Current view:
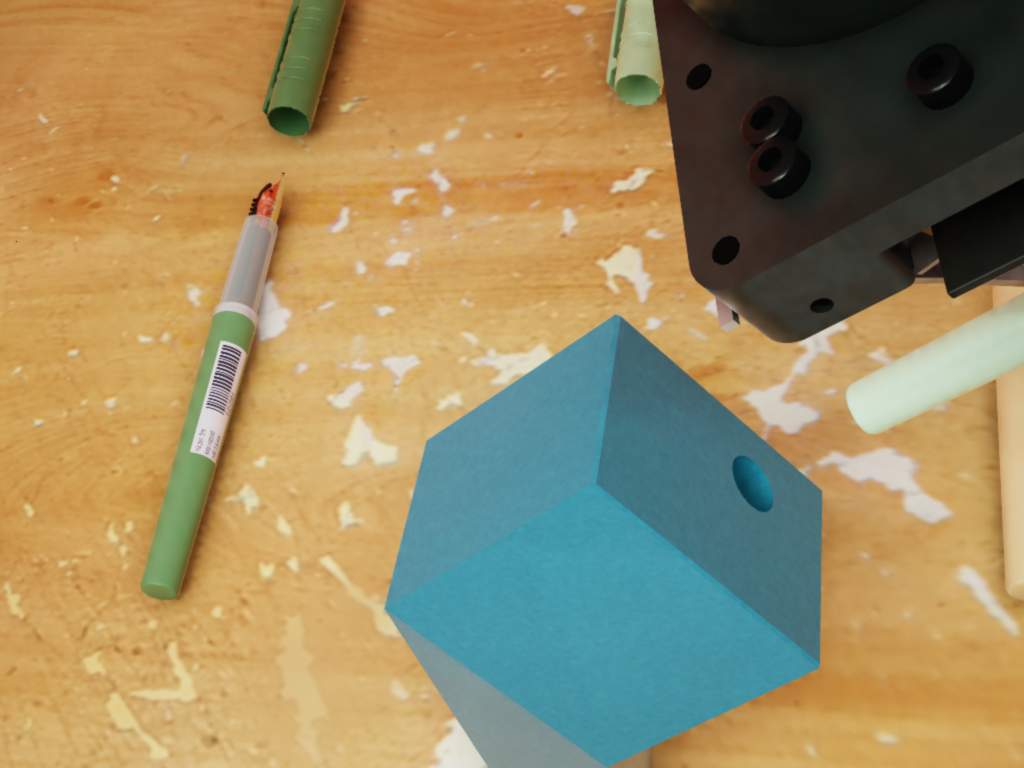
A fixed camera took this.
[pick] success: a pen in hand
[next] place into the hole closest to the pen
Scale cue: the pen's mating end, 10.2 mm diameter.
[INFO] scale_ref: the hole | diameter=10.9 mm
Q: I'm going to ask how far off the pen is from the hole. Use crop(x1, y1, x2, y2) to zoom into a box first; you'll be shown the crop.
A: crop(634, 270, 1024, 660)
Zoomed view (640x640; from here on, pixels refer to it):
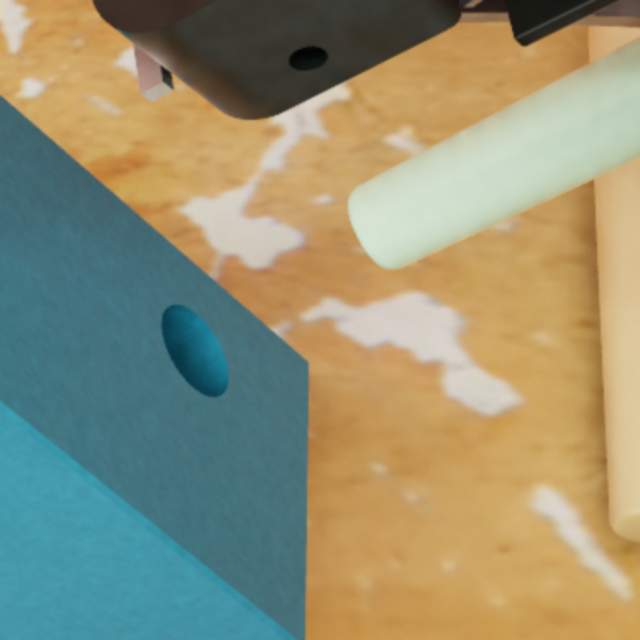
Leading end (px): (369, 232)
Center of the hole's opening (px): (195, 350)
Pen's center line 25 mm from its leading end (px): (587, 123)
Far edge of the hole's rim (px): (216, 338)
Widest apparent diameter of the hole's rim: 103 px
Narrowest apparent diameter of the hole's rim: 50 px
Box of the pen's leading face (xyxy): [343, 190, 395, 273]
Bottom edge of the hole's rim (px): (221, 395)
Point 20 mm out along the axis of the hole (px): (344, 267)
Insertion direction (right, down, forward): [-0.69, 0.46, 0.56]
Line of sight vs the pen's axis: 69 degrees
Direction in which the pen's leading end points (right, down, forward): [-0.74, 0.43, 0.52]
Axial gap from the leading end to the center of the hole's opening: 24.9 mm
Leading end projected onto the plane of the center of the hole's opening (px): (182, 337)
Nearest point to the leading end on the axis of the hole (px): (382, 246)
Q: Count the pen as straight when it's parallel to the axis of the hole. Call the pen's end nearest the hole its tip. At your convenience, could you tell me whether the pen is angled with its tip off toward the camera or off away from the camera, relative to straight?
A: Toward
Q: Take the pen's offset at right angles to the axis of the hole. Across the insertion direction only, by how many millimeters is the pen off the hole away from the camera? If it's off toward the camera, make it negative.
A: -1.0 mm
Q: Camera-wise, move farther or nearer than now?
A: Farther
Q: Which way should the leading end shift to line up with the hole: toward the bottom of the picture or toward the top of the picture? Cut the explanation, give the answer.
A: Down
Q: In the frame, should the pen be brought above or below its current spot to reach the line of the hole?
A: Below
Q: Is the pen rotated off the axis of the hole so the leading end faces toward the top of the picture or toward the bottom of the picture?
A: Up
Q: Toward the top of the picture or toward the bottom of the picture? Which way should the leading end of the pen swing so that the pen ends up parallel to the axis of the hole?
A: Down
